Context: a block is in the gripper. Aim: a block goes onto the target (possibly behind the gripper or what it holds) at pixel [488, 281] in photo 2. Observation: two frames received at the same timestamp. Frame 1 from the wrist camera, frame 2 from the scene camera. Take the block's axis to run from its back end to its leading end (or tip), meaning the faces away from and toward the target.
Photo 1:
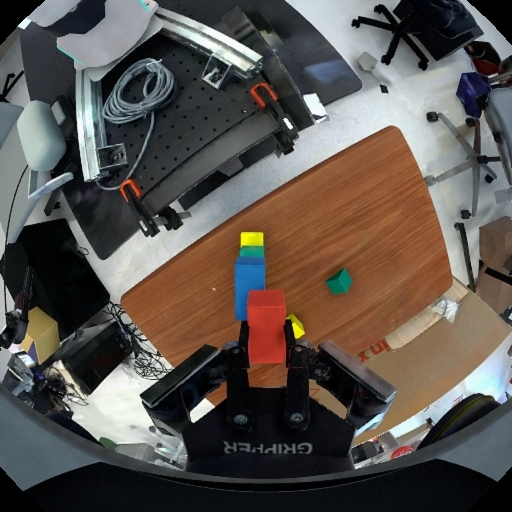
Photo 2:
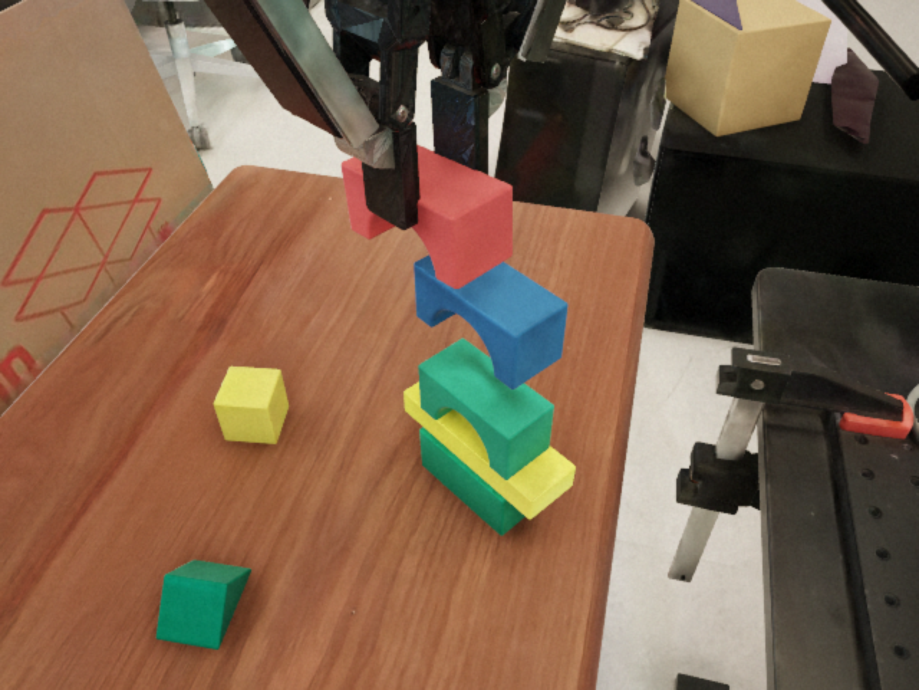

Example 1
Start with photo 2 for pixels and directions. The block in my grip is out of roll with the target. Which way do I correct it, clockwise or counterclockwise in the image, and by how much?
Clockwise, by 3°.
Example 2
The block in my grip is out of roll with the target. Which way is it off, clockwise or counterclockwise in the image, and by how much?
Counterclockwise, by 3°.
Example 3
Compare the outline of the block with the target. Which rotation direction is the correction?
Clockwise
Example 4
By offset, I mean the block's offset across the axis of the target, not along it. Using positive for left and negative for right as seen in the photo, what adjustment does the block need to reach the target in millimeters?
-22.7 mm
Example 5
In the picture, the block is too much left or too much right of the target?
Too much left
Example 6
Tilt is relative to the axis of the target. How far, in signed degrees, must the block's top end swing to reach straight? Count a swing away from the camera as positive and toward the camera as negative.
-3°
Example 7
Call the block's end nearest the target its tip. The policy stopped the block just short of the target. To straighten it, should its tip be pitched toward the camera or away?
Its tip should be pitched away from the camera.
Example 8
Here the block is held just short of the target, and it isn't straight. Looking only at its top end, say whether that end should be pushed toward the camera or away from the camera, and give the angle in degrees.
Toward the camera, 3°
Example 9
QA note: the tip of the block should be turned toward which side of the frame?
Left
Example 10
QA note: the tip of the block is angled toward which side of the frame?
Right
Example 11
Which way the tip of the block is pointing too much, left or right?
It points too much to the right.
